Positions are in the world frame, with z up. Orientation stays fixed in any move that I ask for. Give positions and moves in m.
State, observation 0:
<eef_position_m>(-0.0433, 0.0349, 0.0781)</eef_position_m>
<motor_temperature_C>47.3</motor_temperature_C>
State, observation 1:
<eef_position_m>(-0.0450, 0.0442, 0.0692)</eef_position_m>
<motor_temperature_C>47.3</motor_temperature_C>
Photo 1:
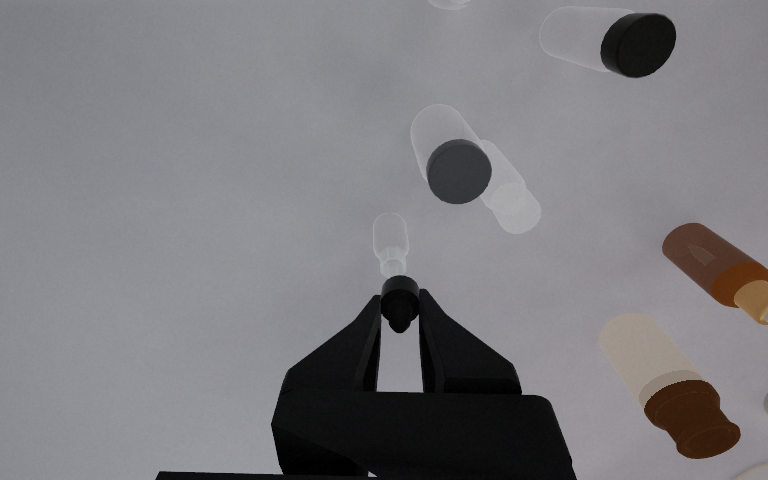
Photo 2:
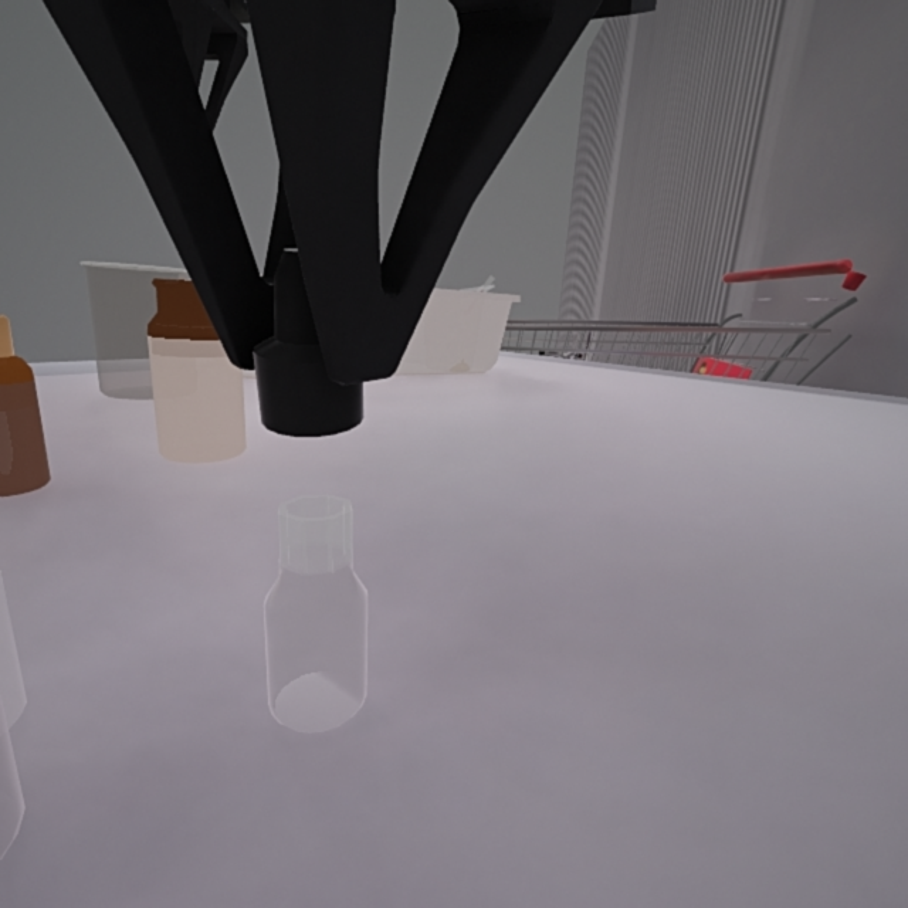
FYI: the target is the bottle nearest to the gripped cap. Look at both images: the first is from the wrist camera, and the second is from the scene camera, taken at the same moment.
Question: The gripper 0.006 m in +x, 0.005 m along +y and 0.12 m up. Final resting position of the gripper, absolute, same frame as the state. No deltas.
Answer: (-0.0390, 0.0492, 0.1892)
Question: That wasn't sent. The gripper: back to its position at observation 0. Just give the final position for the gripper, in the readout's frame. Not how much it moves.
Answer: (-0.0433, 0.0349, 0.0781)
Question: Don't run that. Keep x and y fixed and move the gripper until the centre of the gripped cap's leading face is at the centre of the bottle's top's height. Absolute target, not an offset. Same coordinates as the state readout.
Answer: (-0.0450, 0.0442, 0.0529)
